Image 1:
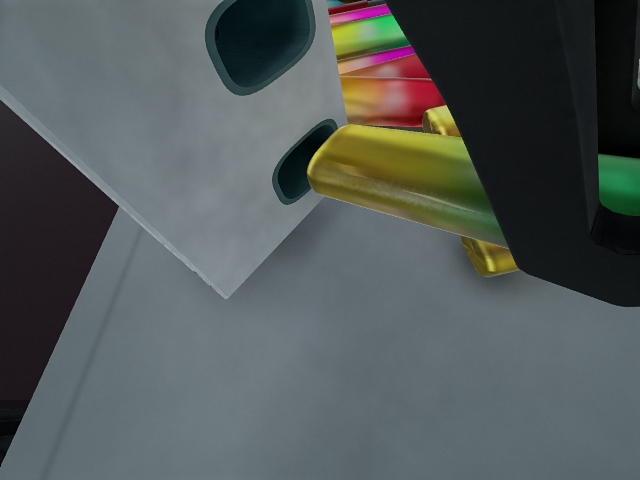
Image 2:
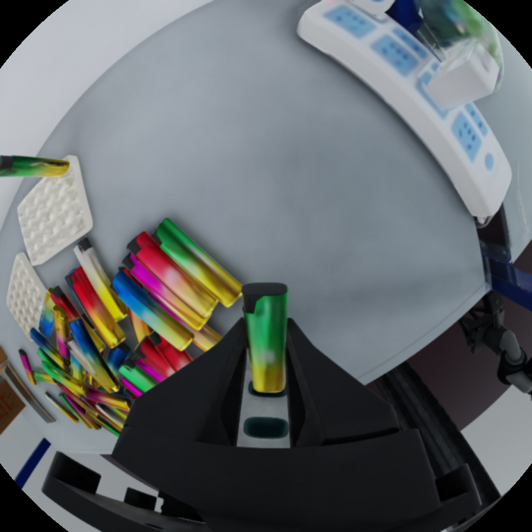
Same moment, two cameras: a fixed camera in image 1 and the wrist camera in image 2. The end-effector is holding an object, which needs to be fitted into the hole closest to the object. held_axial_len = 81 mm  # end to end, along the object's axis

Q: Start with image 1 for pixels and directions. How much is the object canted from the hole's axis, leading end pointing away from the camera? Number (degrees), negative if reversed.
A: -3

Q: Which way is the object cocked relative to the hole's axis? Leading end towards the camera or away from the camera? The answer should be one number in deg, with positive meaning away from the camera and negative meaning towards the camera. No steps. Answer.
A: -3

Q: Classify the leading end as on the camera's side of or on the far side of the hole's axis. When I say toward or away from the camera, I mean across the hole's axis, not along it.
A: camera's side

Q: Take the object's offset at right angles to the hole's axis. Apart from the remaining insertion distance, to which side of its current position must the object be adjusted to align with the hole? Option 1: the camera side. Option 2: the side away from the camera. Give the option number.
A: 2
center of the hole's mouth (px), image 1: (309, 162)
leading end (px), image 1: (328, 157)
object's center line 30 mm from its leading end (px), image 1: (449, 181)
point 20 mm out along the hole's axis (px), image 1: (369, 181)
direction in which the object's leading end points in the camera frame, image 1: [-0.80, -0.31, 0.52]
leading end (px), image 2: (269, 387)
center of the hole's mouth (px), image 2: (268, 388)
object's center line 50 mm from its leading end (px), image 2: (266, 337)
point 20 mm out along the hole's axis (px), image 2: (270, 372)
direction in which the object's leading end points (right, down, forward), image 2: [0.04, 0.88, 0.47]
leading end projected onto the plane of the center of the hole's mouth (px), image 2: (268, 393)
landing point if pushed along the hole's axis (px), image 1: (304, 150)

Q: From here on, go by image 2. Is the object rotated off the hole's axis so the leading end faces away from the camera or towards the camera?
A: away

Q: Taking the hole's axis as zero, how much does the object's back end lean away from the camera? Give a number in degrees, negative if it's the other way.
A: -2

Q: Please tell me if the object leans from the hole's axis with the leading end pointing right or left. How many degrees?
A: right, 5 degrees

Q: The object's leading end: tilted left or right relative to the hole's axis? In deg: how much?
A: right, 5 degrees
